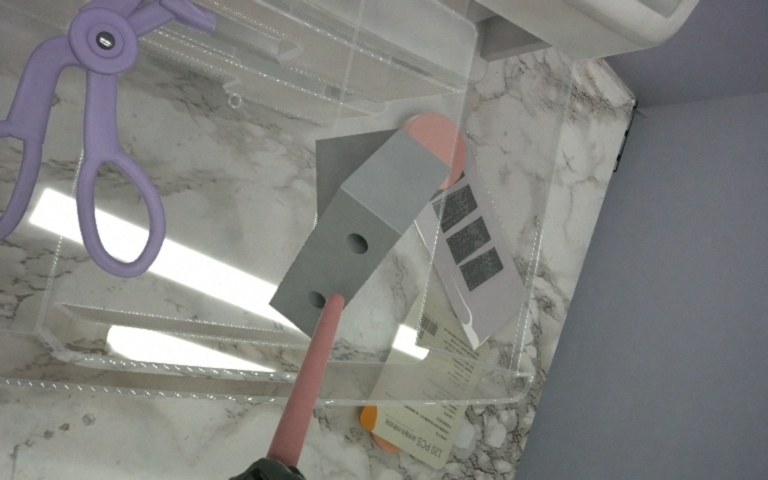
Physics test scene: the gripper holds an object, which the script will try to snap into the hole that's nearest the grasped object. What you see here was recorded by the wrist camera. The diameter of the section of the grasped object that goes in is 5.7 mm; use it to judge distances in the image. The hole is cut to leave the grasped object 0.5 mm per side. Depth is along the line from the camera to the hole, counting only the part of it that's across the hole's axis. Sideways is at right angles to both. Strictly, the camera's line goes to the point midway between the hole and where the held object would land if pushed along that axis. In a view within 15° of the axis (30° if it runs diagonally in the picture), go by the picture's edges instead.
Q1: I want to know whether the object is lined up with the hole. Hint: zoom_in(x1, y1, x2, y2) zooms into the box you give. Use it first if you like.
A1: zoom_in(220, 190, 430, 400)
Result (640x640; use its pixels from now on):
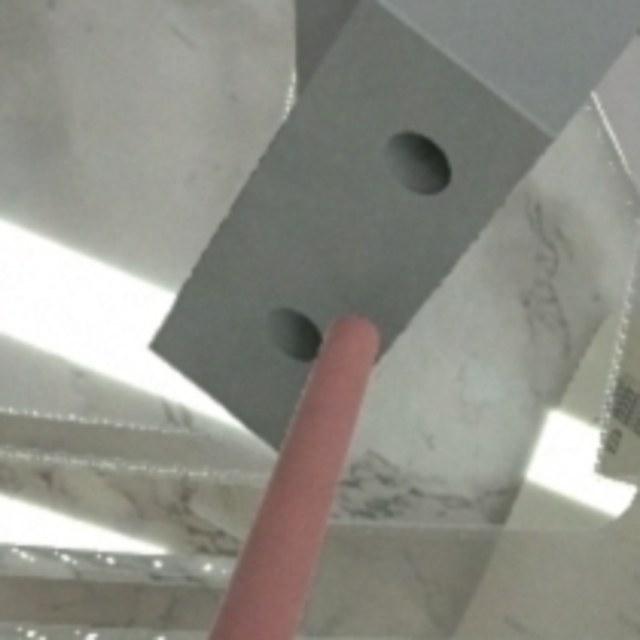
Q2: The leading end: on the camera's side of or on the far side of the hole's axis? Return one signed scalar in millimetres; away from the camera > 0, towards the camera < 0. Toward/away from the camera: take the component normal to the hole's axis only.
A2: 8.1
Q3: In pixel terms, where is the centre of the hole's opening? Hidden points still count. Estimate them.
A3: x=417, y=163
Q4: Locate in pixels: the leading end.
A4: x=355, y=329
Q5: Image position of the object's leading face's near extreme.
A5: x=367, y=314
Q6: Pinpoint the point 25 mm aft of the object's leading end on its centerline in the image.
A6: x=278, y=557
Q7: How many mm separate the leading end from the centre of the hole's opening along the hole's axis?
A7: 12.7 mm
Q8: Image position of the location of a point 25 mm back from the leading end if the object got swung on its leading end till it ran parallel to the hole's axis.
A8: x=201, y=521
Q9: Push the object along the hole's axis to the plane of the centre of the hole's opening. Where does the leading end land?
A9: x=421, y=247
